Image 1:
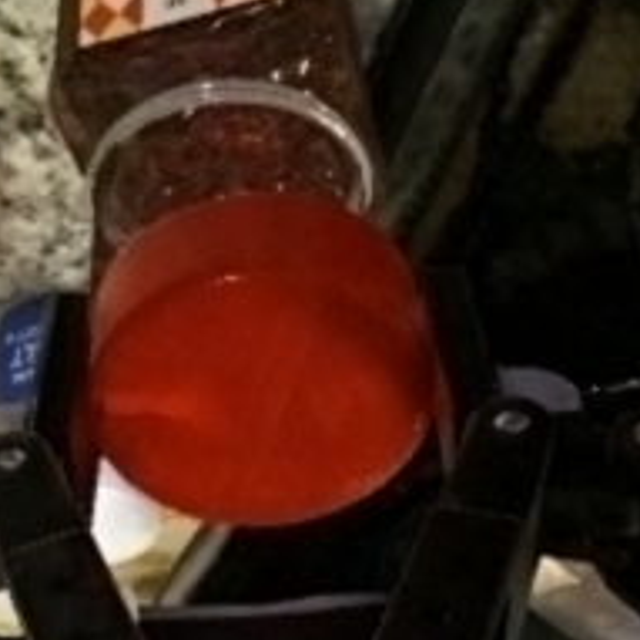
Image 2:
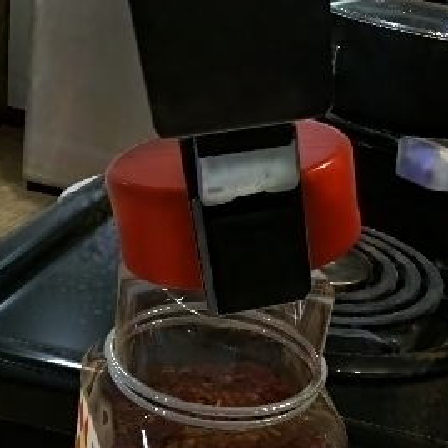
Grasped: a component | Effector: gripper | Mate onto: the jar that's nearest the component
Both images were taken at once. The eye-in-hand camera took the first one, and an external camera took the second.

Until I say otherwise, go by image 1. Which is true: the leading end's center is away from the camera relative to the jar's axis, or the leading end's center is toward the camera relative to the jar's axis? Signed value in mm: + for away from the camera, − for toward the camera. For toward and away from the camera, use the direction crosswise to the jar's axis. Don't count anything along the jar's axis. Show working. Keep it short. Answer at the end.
Image 1: leading end at (257, 328), jar at (234, 285)
Image 2: leading end at (242, 239), jar at (229, 275)
Let g be the gap along the axis, d the offset away from image 1's camera, and s the offset to the right in image 1
s ≈ 3.4 mm
In image 1 it looks 7.7 mm out along the axis: 0.78 g + 0.62 d - 0.01 s = 7.7
In image 2 it looks 1.7 mm across the axis (right is positive): 0.99 d - 0.12 s = 1.7
Solving: g = 8.2 mm, d = 2.1 mm
Answer: 2.1

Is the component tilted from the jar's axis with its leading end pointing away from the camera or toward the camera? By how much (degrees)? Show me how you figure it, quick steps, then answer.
If it were straight, the component would be seen about 54° from end-on
It's seen about 37° from end-on
Its back end leans 54 - 37 = 17° toward the camera, so its leading end points away from the camera
Answer: away, 17 deg

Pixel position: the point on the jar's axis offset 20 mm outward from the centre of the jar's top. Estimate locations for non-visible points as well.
(240, 379)

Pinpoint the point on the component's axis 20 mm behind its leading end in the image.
(262, 404)

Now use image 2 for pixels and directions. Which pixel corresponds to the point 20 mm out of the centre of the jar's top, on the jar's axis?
(241, 195)

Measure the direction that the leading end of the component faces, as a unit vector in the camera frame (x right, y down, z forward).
[0.09, 0.89, 0.44]

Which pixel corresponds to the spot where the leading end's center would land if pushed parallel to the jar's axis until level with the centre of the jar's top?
(237, 270)

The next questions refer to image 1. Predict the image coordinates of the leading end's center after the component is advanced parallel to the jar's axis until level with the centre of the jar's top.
(253, 291)
